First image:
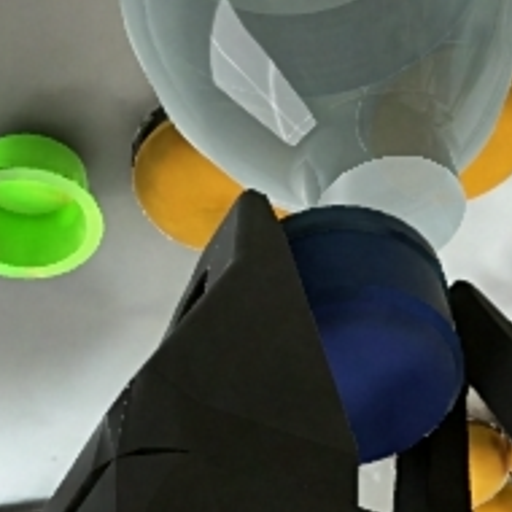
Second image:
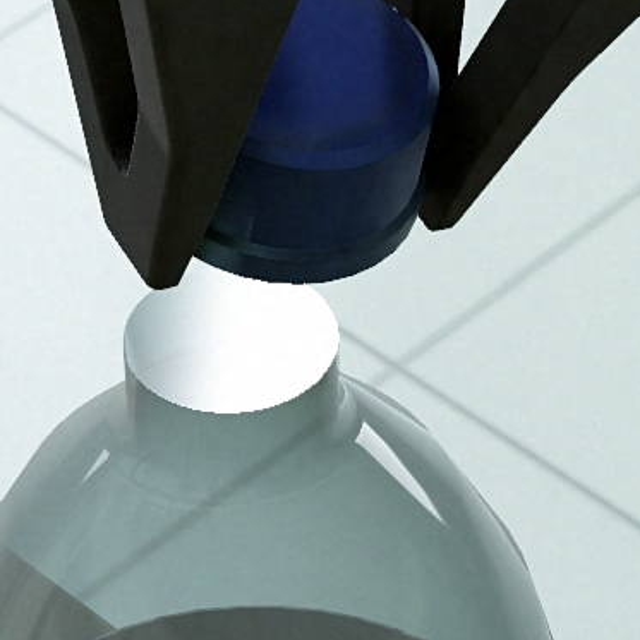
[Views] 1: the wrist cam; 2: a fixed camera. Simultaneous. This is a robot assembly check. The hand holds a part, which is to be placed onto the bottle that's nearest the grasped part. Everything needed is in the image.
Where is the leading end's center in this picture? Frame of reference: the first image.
[333, 302]

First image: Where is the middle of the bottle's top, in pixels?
[389, 216]

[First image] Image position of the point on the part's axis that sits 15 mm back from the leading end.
[344, 365]

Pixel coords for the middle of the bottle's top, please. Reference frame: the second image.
[230, 337]

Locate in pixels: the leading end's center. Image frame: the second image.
[275, 176]

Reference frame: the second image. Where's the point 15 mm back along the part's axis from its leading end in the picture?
[295, 88]

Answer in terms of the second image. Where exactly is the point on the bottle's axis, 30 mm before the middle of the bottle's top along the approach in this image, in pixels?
[224, 151]

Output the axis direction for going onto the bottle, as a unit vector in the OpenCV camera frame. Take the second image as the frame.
[-0.03, 0.73, 0.68]

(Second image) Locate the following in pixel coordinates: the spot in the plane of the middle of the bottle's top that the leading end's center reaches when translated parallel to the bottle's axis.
[278, 277]

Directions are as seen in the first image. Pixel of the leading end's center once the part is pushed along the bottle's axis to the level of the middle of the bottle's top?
[318, 229]

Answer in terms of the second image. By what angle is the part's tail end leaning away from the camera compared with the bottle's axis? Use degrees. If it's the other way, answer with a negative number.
-4.1

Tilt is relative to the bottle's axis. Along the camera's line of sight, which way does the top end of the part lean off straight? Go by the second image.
Toward the camera

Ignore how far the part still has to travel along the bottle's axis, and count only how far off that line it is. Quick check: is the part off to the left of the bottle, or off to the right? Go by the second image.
It's off to the right.

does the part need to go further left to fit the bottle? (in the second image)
yes

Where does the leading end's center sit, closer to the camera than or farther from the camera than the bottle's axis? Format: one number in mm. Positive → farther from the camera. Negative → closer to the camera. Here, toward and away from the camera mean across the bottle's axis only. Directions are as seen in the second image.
10.5

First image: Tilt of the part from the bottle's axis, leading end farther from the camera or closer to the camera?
Farther
